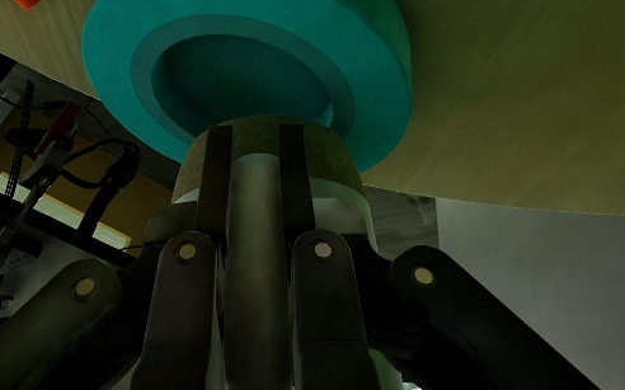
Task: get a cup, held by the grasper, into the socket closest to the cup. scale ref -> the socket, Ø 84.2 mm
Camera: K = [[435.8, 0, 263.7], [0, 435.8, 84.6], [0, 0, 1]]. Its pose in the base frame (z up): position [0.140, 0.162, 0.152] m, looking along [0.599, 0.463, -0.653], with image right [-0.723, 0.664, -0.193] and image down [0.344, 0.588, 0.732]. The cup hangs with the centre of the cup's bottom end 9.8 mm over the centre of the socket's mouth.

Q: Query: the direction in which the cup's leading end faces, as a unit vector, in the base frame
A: [0.11, -0.21, -0.97]

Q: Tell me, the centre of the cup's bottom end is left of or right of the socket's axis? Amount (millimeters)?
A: Right, 18.3 mm

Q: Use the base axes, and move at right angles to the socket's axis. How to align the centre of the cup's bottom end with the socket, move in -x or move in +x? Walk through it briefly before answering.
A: Move right ≈ -18.3 mm, along [-0.61, 0.79, 0.00]
Move away from the camera ≈ -20.9 mm, along [0.79, 0.61, 0.00]
x: -18.3 × -0.61 + -20.9 × 0.79 = -5.3 mm
Answer: -x

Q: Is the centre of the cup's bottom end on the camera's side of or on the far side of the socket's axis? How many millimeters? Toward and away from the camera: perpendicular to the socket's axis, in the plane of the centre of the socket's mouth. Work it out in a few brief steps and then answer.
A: Leading end at (266, 155), socket at (240, 104)
Gap along the axis ≈ 9.8 mm
Pushed straight in, it lands at (270, 138)
Its miss has a component of 25.7 px away from the camera
Scale that way ≈ 1.23 px/mm
Offset = 25.7 / 1.23 = 20.9 mm
Answer: Far side, 20.9 mm

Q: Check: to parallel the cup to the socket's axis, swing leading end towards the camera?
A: No

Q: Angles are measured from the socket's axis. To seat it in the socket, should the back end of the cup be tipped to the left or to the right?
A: left

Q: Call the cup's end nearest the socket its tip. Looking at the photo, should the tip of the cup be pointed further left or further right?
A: It should be pointed further right.

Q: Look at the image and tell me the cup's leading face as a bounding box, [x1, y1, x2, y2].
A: [188, 112, 345, 187]

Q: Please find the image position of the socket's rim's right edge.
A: (328, 127)

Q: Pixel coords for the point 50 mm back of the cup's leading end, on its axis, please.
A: (270, 264)

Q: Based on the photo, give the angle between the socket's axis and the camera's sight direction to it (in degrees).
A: 52°

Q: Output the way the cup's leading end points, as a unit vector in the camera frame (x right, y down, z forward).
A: [-0.03, -0.80, 0.60]

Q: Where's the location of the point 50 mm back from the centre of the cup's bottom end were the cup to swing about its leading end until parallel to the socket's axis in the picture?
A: (243, 258)
